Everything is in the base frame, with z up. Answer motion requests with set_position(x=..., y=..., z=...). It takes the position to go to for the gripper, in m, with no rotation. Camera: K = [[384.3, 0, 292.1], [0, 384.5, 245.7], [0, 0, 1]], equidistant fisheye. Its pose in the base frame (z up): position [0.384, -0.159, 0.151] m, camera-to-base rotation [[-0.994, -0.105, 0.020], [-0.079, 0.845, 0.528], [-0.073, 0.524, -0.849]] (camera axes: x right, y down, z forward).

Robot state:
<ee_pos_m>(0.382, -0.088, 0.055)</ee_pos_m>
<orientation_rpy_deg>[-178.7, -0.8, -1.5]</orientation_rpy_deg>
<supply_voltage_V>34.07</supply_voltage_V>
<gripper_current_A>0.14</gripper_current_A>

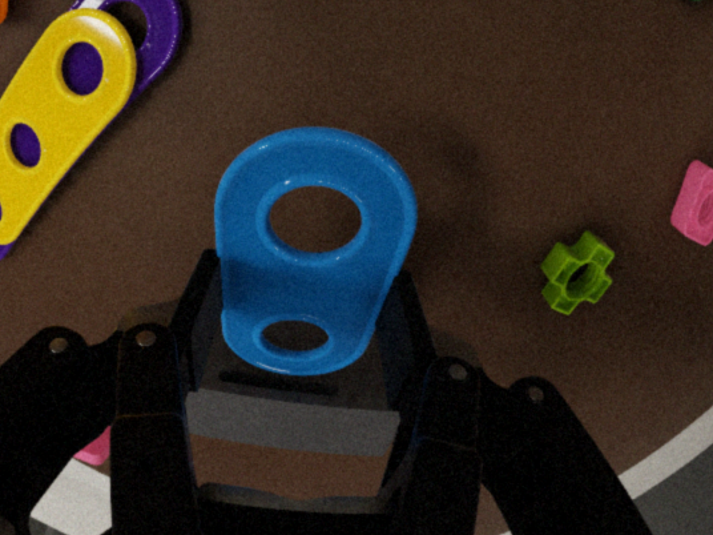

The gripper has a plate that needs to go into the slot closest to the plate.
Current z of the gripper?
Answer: 0.055
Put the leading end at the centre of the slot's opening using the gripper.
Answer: set_position(x=0.386, y=-0.083, z=0.058)
